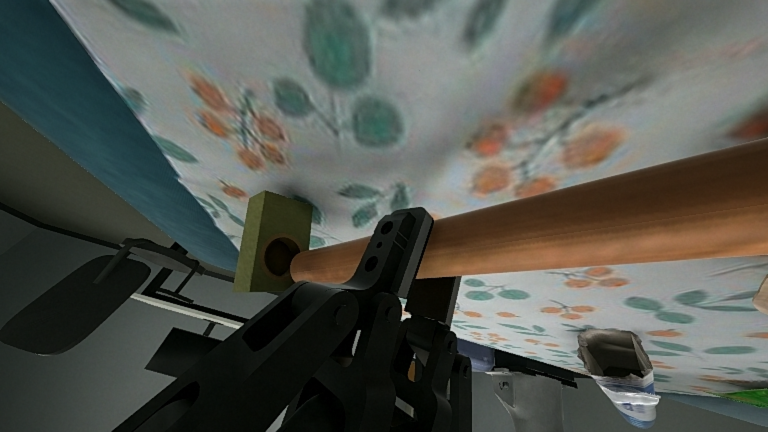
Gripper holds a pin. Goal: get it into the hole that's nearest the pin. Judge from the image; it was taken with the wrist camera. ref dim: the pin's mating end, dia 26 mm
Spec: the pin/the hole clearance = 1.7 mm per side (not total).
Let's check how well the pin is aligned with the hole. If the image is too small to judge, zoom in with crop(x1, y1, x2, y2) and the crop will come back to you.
crop(250, 190, 400, 340)
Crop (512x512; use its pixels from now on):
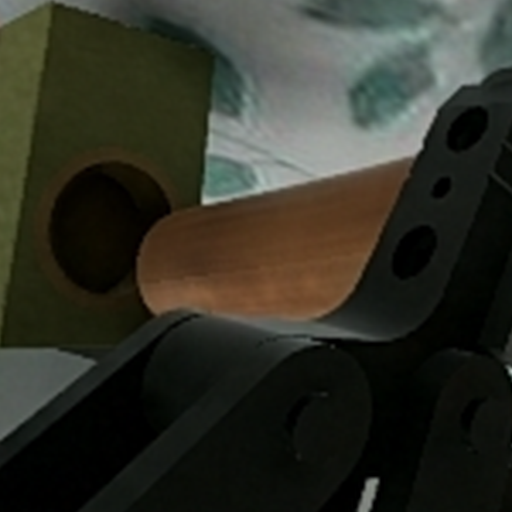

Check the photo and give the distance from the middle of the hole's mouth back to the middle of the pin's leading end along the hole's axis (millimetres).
9

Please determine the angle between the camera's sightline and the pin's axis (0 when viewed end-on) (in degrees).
30.4

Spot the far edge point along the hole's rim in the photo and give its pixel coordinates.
(174, 221)

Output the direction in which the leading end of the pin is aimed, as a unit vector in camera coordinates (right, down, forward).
[-0.75, 0.23, 0.62]

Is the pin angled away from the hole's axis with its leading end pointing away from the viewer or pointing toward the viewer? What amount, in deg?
3.7° away

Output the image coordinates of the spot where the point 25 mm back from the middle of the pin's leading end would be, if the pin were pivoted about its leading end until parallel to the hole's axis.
(260, 260)

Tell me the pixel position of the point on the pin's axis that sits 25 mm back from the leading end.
(253, 257)

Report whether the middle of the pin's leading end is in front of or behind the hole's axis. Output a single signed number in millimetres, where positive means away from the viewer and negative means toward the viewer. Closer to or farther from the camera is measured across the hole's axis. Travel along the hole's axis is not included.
+11

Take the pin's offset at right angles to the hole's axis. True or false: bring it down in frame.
False

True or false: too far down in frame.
True

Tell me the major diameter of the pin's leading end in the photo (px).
117

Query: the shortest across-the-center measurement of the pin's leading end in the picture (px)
102

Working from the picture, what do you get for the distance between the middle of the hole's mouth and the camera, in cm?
19.0 cm

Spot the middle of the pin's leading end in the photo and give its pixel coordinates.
(187, 268)

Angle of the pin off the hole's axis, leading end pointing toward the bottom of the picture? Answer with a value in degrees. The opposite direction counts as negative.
+2.0

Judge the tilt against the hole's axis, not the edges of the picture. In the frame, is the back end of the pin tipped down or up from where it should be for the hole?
up

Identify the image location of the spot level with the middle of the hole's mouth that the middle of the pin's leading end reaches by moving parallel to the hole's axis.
(163, 270)

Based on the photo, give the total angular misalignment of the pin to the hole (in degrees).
4.2
